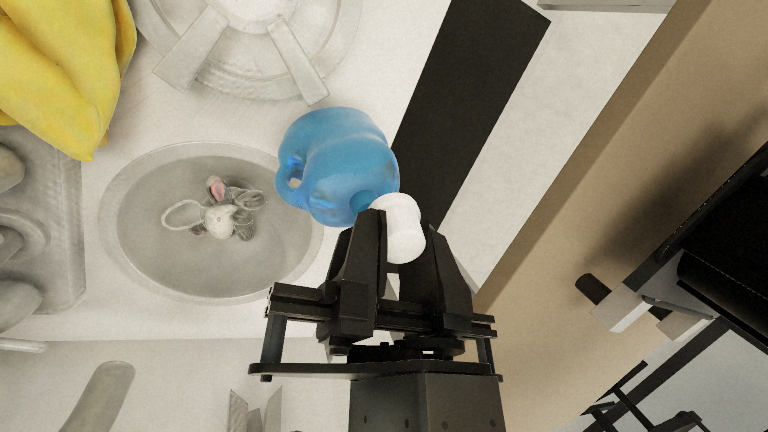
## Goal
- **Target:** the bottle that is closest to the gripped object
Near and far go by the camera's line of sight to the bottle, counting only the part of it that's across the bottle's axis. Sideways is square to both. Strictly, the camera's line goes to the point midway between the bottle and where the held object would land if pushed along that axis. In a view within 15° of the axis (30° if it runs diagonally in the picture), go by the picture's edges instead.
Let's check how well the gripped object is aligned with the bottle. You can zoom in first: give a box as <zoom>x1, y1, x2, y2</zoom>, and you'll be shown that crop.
<zoom>350, 170, 460, 280</zoom>
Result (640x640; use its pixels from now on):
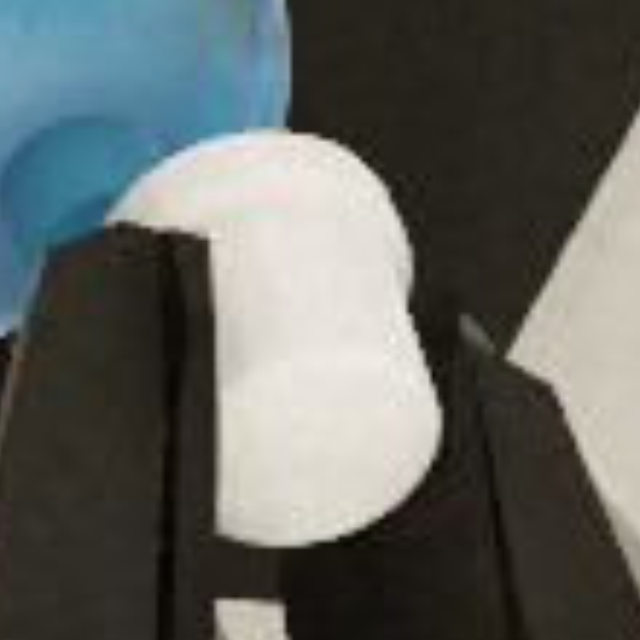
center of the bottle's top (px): (120,268)
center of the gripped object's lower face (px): (243,254)
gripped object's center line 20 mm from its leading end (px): (300,424)
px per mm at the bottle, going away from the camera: 9.7
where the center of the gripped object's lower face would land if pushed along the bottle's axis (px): (234,240)
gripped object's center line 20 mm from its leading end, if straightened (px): (333,399)
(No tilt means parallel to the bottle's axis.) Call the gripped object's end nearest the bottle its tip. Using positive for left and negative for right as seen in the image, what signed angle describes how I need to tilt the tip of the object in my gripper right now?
9°
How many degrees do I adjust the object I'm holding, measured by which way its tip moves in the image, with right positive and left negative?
-9°
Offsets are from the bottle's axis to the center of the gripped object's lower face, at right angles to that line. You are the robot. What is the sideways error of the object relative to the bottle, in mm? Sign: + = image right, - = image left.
+9 mm
